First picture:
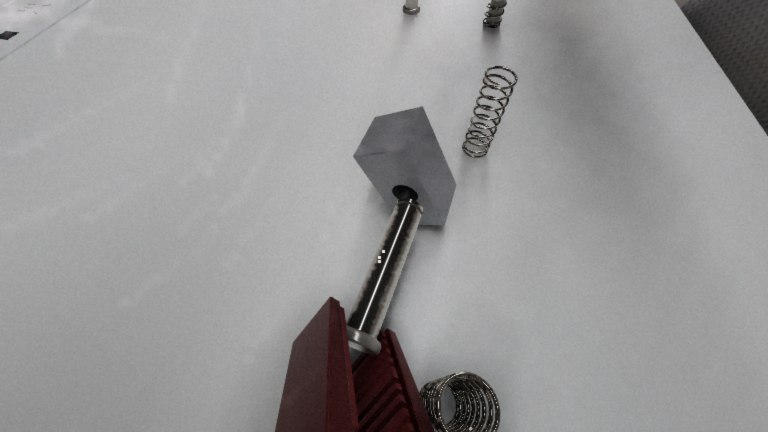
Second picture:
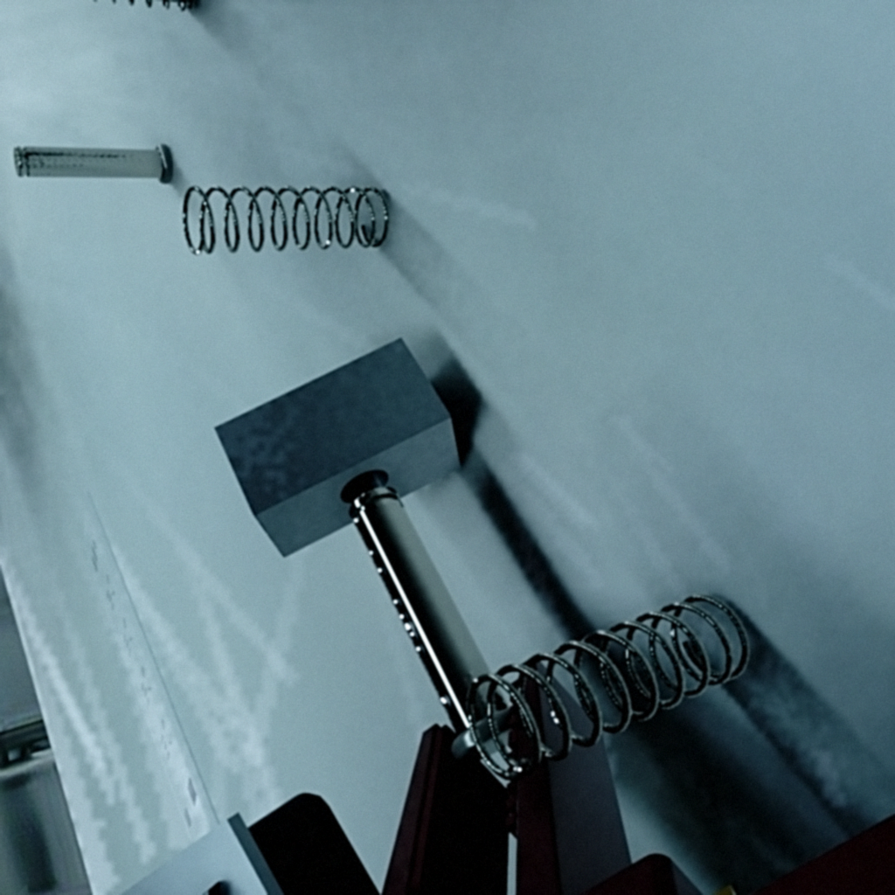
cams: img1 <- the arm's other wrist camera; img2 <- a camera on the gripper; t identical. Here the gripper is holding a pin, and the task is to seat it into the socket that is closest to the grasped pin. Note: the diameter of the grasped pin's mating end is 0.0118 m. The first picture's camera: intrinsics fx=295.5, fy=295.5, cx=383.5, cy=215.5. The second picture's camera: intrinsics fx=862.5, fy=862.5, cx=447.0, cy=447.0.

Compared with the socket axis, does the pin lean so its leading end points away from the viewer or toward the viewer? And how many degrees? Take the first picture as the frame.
away, 1°

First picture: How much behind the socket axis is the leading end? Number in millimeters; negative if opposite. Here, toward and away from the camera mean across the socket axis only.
-3.6

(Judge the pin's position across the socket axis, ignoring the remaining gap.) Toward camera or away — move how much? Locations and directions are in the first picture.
3.6 mm away from the camera.

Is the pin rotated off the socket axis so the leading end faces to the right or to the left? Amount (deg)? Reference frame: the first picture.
right, 1°

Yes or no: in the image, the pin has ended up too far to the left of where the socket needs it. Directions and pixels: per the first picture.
No
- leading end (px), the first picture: (410, 206)
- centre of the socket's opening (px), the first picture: (404, 194)
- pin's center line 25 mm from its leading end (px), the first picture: (390, 256)
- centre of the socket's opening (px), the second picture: (364, 486)
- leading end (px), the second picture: (372, 502)
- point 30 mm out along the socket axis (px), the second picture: (421, 591)
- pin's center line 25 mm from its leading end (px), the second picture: (419, 594)
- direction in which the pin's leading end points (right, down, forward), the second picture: [-0.44, -0.76, 0.48]
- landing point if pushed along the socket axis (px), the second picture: (358, 476)
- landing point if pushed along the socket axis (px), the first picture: (415, 193)
